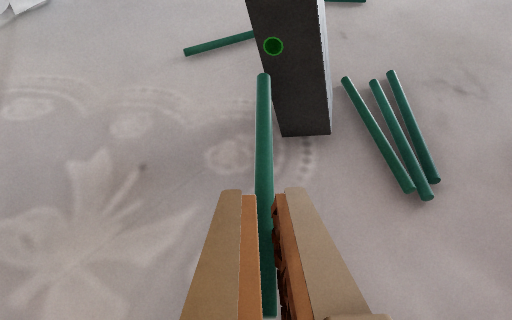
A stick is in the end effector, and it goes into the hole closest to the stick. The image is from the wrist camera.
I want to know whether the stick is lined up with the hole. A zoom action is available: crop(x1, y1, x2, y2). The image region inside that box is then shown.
crop(210, 0, 330, 120)
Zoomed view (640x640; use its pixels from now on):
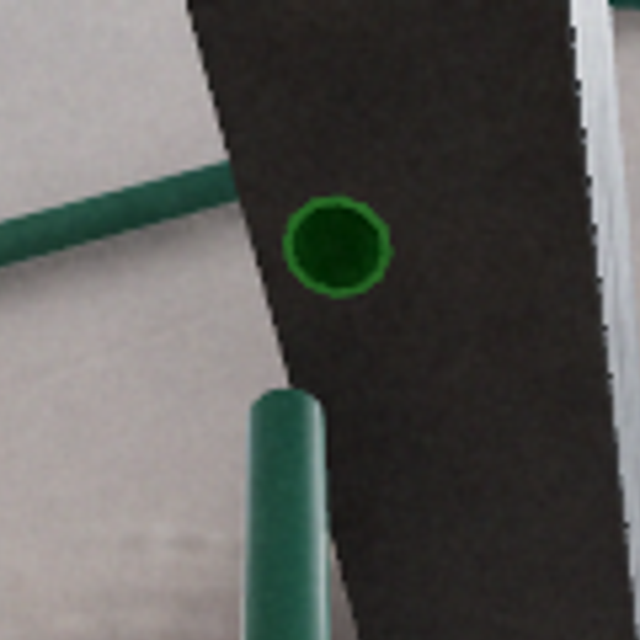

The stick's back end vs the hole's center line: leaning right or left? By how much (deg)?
Right, 10°

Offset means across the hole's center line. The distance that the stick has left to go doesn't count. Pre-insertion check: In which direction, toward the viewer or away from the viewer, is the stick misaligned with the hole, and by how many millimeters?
Away from the viewer, 5 mm

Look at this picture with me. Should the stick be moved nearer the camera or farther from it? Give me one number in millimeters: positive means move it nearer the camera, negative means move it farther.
+5 mm

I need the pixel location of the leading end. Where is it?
(285, 416)

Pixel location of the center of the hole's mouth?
(336, 247)

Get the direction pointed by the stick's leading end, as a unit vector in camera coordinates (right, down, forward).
[0.01, -0.79, 0.62]

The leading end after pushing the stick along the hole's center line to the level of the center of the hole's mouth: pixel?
(315, 303)
